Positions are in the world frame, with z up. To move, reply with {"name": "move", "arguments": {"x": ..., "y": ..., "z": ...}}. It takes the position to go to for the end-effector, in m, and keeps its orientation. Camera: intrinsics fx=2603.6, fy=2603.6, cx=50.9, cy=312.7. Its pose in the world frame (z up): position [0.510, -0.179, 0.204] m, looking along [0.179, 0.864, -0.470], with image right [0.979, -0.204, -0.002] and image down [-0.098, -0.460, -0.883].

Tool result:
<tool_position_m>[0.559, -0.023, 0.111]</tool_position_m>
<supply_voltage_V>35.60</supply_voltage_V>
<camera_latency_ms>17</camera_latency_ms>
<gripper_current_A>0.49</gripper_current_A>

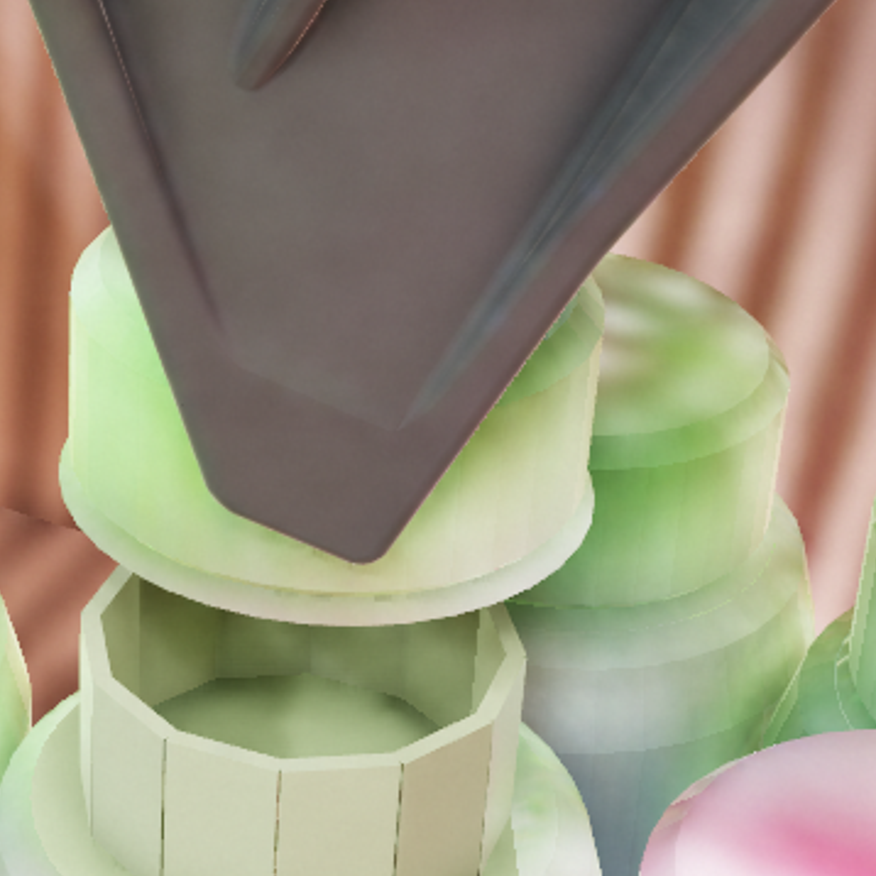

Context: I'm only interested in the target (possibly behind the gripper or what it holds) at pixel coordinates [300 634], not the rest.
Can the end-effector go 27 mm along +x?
{"name": "move", "arguments": {"x": 0.586, "y": -0.023, "z": 0.111}}
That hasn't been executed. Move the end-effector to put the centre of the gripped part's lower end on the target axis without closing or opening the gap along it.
{"name": "move", "arguments": {"x": 0.555, "y": -0.031, "z": 0.111}}
